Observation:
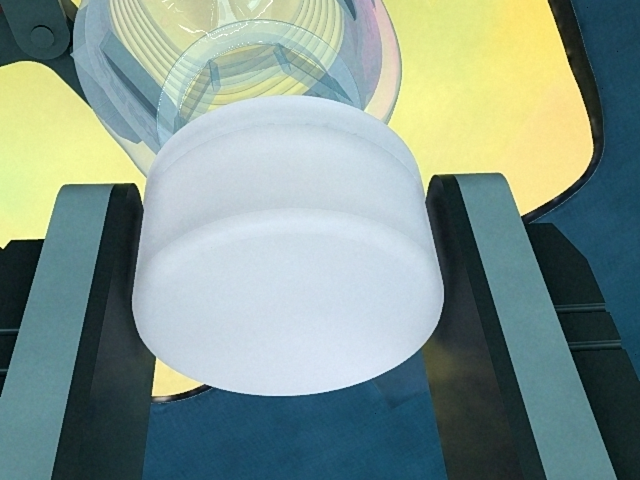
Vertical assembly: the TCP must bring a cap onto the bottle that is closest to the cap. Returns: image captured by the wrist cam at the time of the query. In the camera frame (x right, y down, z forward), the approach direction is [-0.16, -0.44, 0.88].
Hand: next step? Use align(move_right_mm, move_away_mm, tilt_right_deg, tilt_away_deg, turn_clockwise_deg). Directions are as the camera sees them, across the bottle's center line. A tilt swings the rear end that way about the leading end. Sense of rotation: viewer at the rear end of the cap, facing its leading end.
align(0.0, 0.0, 10, -21, 0)
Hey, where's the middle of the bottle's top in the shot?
(272, 160)
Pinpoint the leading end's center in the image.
(285, 204)
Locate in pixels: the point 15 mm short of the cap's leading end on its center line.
(290, 309)
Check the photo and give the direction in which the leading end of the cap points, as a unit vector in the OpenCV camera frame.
[-0.07, -0.76, 0.65]
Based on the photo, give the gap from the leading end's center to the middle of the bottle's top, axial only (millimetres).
14.9 mm
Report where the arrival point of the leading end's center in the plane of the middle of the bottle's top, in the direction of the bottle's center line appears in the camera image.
(272, 160)
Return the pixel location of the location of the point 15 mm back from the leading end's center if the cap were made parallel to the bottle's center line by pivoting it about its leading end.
(302, 265)
